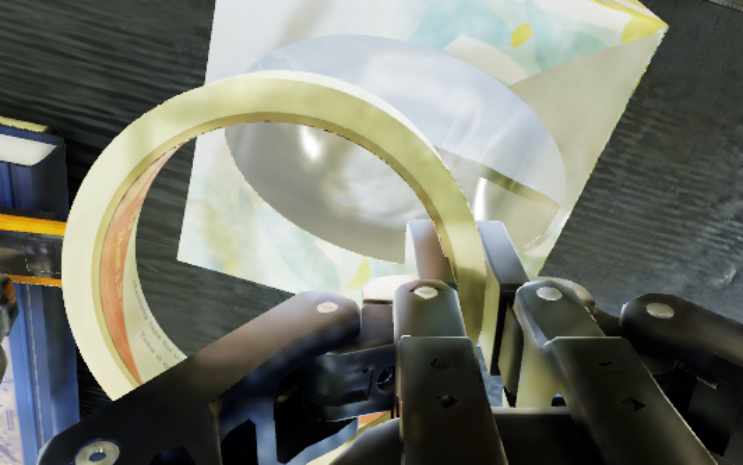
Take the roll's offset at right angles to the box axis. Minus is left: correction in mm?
20.7 mm
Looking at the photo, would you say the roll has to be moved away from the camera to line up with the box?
No
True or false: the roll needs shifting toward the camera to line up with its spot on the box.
True
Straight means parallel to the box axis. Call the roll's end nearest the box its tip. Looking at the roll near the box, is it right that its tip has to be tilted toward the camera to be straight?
Yes
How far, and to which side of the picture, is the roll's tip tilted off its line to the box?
1.6° to the left
